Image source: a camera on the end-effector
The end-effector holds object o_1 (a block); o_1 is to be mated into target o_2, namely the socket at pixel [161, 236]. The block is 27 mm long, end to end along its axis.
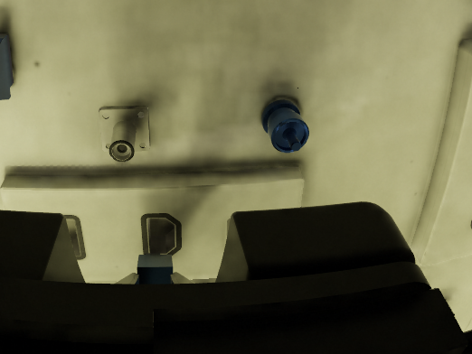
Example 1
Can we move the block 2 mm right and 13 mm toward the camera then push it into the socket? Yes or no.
No. Swing the block's rear end 28° away from the camera, pivoting on its leading end. Then make that move, and push it straight in.

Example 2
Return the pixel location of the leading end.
[155, 272]

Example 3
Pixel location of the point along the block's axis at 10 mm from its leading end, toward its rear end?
[155, 280]

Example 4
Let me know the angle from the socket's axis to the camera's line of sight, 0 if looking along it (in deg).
41°

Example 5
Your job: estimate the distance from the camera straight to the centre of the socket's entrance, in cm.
18.5 cm

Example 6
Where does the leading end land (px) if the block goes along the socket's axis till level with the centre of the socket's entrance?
[155, 260]
